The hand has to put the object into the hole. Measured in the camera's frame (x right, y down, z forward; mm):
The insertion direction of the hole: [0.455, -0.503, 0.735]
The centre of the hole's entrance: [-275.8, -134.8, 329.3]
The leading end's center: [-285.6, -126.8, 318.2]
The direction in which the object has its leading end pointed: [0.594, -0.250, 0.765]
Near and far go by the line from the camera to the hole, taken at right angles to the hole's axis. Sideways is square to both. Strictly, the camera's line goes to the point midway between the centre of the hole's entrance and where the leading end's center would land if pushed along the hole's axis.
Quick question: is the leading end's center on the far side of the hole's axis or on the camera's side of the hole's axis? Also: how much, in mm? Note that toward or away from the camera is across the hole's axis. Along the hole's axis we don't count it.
2 mm to the far side

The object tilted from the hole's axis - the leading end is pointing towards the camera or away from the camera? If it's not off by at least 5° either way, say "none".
Towards

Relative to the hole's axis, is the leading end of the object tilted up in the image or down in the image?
Down
